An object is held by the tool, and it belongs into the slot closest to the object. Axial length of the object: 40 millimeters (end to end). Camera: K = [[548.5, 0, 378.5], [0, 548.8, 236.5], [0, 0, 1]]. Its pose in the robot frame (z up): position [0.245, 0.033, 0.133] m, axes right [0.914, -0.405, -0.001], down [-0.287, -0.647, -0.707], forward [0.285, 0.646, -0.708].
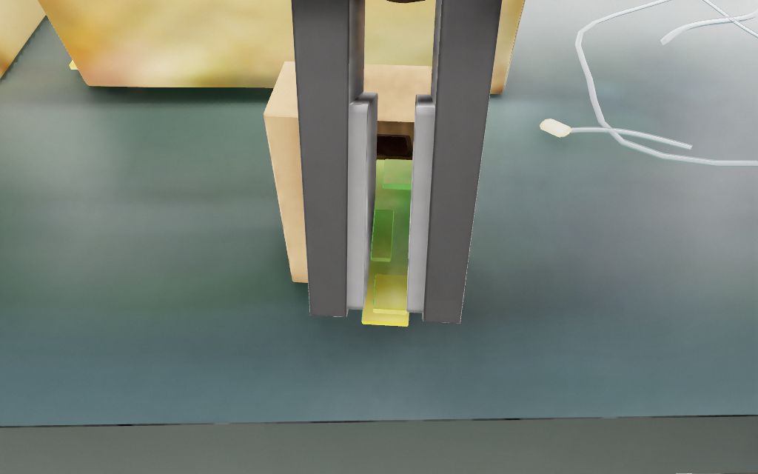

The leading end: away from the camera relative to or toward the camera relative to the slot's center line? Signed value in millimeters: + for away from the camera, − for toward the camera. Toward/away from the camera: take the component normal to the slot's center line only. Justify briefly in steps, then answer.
Leading end at (395, 159), slot at (385, 145)
Gap along the axis ≈ 1.5 mm
Pushed straight in, it lands at (395, 155)
Its miss has a component of 9.1 px away from the camera
Scale that way ≈ 3.62 px/mm
Offset = 9.1 / 3.62 = 2.5 mm
So: 2.5
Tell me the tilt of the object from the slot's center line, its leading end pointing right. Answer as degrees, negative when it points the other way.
-1
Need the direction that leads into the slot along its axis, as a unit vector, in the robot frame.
[0.47, 0.88, 0.00]
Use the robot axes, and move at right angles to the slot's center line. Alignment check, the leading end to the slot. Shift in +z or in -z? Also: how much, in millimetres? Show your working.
Move right ≈ -2.7 mm, along [0.88, -0.47, -0.07]
Move away from the camera ≈ -2.5 mm, along [-0.06, 0.03, -1.00]
z: -2.7 × -0.07 + -2.5 × -1.0 = 2.7 mm
So: +z, 2.7 mm
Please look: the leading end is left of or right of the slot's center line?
right
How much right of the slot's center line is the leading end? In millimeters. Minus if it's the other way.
2.7
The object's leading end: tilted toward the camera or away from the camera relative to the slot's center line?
toward
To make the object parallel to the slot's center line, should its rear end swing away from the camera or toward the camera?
toward
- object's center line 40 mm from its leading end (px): (384, 322)
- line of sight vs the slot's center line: 36°
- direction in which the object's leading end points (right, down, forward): [0.07, -0.83, 0.55]
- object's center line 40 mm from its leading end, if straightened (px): (383, 298)
